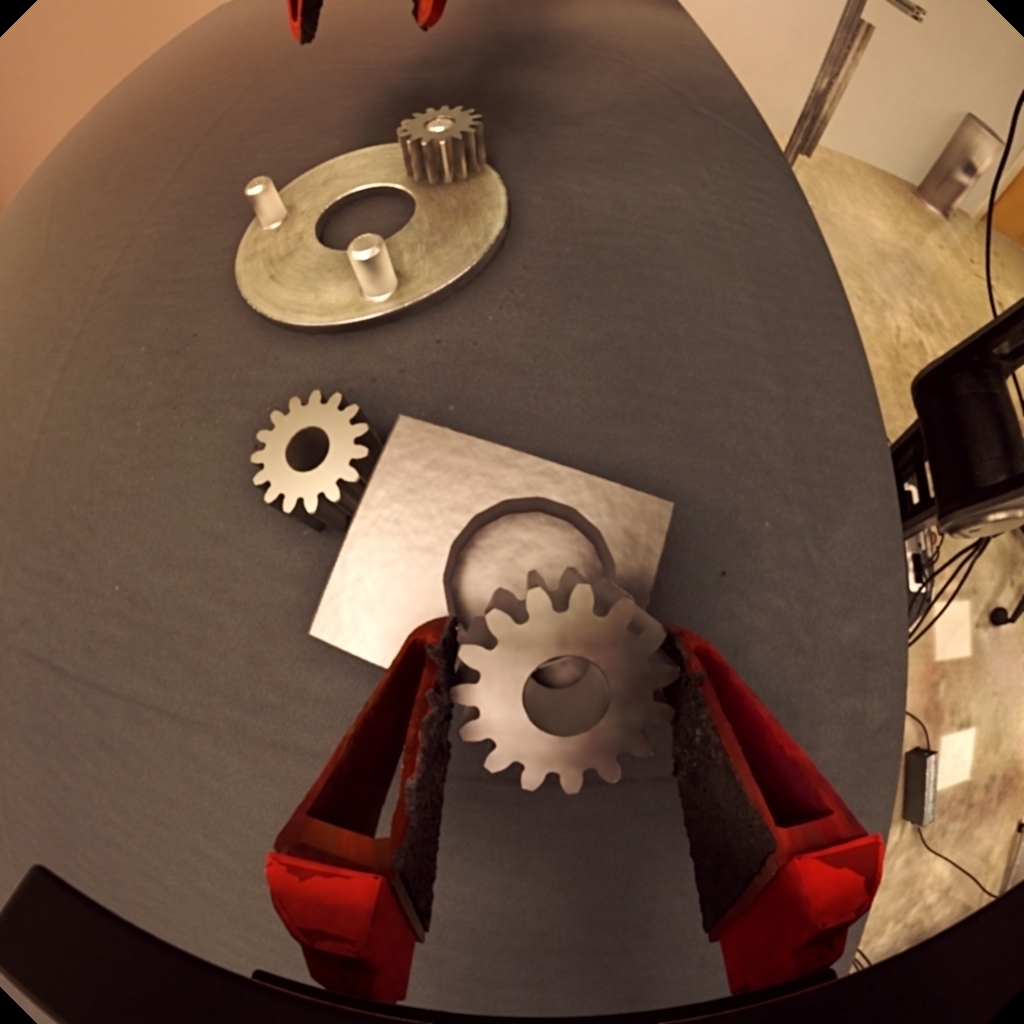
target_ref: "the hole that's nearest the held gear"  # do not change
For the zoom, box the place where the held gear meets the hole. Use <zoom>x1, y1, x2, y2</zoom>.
<zoom>250, 370, 840, 960</zoom>
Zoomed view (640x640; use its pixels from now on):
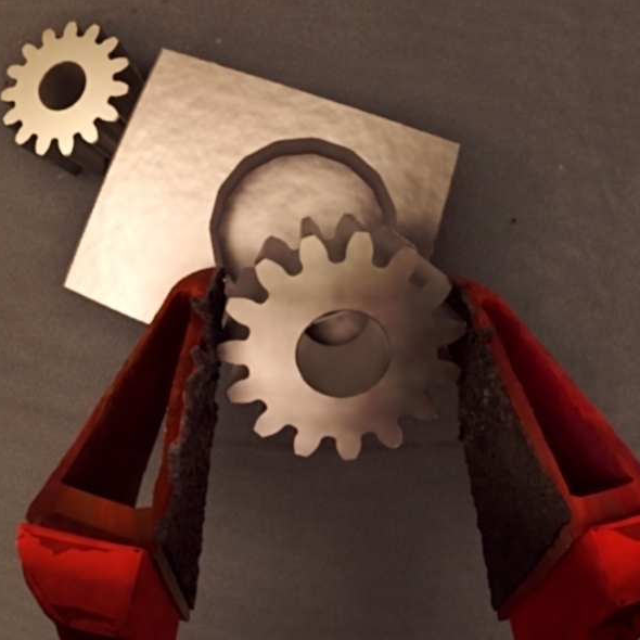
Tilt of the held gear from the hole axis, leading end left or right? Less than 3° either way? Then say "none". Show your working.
Leading end at (334, 312)
20 mm back along its center line: (341, 344)
If it were straight, that would be at (342, 316)
The difference has a component of 1.1 px left
At about 5.76 px/mm, that's 1.1 / 5.76 = 0.2 mm
Its back end leans asin(0.2 / 20) = 1° that way, so its leading end points right
=> none
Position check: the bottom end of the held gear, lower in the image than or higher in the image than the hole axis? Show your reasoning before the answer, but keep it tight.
Leading end at (334, 312), hole at (303, 228)
Gap along the axis ≈ 6.9 mm
Pushed straight in, it lands at (331, 311)
Its miss has a component of 83.2 px down in the image
Scale that way ≈ 4.41 px/mm
Offset = 83.2 / 4.41 = 18.9 mm
=> Lower
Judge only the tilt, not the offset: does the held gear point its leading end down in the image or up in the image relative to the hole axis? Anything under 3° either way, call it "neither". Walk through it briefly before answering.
Leading end at (334, 312)
20 mm back along its center line: (341, 344)
If it were straight, that would be at (342, 316)
The difference has a component of 28.3 px down in the image
At about 5.67 px/mm, that's 28.3 / 5.67 = 5.0 mm
Its back end leans asin(5.0 / 20) = 14° that way, so its leading end points up in the image
=> Up
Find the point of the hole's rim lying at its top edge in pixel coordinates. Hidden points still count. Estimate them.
(302, 136)
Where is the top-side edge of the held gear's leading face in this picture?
(334, 212)
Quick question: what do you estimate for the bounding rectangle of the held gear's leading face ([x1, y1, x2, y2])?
[233, 213, 431, 400]
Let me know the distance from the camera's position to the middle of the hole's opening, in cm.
11.9 cm
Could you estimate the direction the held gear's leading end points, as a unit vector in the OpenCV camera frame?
[0.03, 0.01, 1.00]
